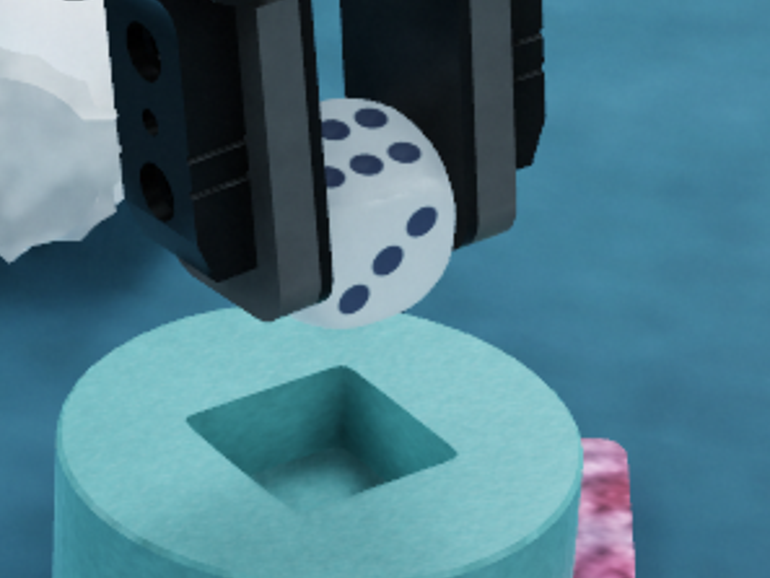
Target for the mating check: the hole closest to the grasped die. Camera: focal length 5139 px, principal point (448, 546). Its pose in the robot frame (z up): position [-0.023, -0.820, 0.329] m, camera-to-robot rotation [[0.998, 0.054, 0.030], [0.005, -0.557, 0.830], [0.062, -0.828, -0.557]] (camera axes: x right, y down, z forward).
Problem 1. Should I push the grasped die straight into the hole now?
No. Tilt the grasped die's rear end 9 deg away from the camera, pivoting on its lower end. Twist it 3 deg counterclockwise, as seen from its rear end. Then push it straight in.
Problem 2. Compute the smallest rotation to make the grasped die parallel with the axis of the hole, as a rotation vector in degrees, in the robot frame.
[-9, 0, 0]
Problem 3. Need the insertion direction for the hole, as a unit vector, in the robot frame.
[0.00, 0.00, -1.00]
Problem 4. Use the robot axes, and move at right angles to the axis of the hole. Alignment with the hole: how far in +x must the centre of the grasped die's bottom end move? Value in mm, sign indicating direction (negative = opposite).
-1
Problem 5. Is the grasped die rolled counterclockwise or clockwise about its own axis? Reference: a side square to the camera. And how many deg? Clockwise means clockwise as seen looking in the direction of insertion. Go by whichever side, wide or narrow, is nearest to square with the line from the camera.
counterclockwise, 35 deg
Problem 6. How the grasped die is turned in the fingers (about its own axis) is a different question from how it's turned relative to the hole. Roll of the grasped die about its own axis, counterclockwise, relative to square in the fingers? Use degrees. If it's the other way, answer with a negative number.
-2
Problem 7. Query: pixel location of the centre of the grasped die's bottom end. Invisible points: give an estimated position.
(338, 278)
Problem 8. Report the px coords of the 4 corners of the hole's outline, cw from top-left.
(178, 418), (345, 362), (464, 455), (295, 515)
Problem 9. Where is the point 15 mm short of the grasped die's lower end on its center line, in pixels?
(346, 169)
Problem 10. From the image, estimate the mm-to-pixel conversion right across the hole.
9.2
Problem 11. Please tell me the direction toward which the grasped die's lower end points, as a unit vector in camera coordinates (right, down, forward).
[-0.07, 0.73, 0.68]
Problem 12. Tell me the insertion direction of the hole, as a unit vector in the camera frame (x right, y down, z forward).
[-0.06, 0.83, 0.56]
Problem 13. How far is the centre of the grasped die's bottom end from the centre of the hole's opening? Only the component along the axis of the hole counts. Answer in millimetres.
20 mm
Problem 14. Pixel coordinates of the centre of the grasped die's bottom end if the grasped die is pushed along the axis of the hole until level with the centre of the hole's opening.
(329, 437)
